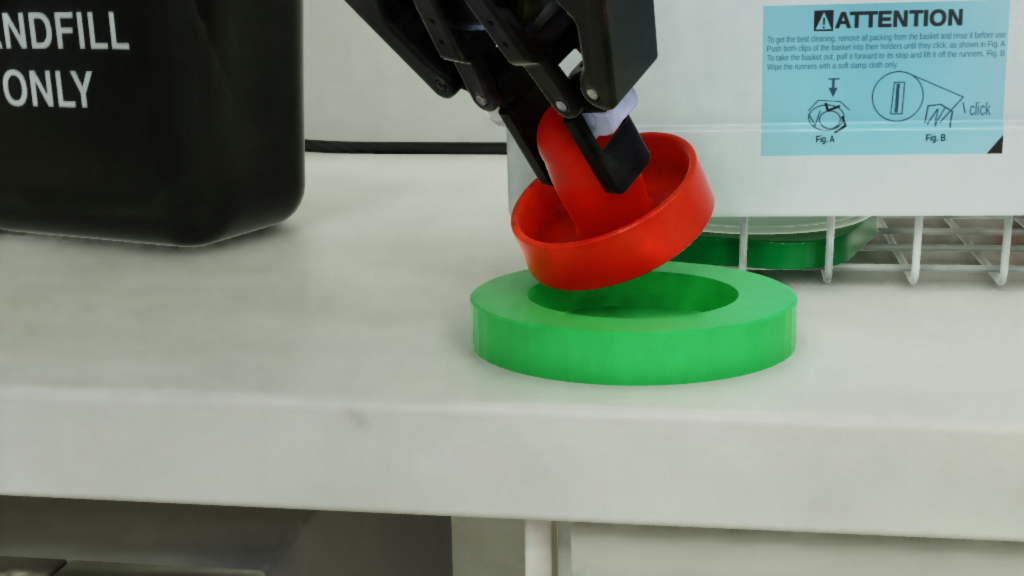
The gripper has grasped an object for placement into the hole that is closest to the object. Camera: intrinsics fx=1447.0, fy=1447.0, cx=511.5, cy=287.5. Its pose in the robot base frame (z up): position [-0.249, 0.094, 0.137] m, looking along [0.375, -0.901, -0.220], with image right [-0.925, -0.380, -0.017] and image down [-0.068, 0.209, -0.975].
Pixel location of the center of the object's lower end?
(620, 231)

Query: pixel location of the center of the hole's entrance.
(632, 292)

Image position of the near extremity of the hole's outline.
(632, 318)

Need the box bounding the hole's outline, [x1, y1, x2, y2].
[527, 270, 738, 318]

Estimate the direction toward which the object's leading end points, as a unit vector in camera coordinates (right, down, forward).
[0.38, 0.78, 0.49]

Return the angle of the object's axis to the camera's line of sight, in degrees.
61 degrees

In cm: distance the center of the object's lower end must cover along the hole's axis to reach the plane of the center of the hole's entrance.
1.99 cm

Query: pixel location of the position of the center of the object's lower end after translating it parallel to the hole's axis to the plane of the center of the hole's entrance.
(620, 283)

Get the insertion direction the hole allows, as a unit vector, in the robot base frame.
[0.00, 0.00, -1.00]

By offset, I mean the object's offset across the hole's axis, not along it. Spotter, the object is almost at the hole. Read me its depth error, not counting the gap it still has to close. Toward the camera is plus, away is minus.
-16.2 mm

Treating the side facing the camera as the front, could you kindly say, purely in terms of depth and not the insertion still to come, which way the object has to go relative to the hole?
Toward the front

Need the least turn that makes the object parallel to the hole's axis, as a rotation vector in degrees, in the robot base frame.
[25, -13, 0]

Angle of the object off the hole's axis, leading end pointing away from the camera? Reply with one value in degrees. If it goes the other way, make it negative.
21

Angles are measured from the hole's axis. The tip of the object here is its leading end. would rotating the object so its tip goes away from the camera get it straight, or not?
no

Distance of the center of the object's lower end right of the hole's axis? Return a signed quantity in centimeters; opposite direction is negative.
-0.43

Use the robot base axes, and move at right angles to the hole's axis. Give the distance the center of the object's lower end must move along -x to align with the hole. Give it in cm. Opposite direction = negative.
0.91

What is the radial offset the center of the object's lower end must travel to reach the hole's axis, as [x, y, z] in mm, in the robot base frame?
[-9.1, 14.1, 0.0]

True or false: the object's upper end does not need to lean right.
false

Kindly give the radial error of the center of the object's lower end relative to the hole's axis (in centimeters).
1.68 cm
